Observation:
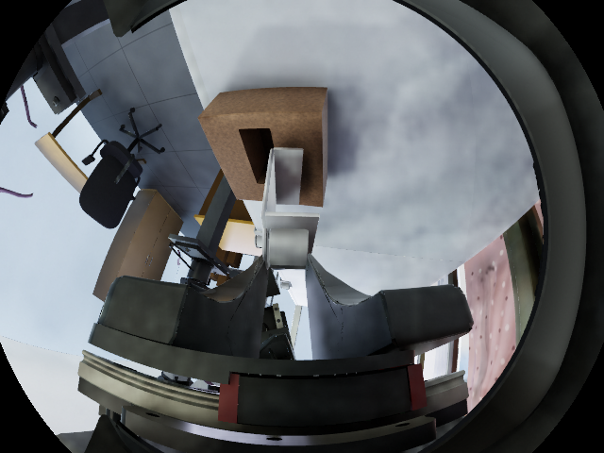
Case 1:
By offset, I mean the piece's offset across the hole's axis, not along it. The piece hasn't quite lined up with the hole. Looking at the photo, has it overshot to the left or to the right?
It has overshot to the right.

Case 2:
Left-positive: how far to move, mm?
23.0 mm

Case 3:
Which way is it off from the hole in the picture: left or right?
Right

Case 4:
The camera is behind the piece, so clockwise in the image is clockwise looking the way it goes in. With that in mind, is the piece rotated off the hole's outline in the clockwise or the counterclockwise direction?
It's rotated off in the clockwise direction.

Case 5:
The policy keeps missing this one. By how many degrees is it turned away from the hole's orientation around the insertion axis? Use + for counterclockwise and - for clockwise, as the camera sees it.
-7.5°

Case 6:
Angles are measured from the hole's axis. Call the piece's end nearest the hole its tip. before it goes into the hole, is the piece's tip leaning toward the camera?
no

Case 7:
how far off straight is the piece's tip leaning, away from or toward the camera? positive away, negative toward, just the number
+7.9°

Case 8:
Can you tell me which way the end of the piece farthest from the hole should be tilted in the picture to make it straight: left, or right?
Left

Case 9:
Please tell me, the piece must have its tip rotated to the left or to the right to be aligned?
To the right.

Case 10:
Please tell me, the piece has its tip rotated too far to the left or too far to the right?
Too far to the left.

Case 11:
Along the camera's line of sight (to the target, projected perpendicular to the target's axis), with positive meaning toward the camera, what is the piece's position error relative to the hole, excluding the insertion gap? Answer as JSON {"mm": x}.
{"mm": -2.3}
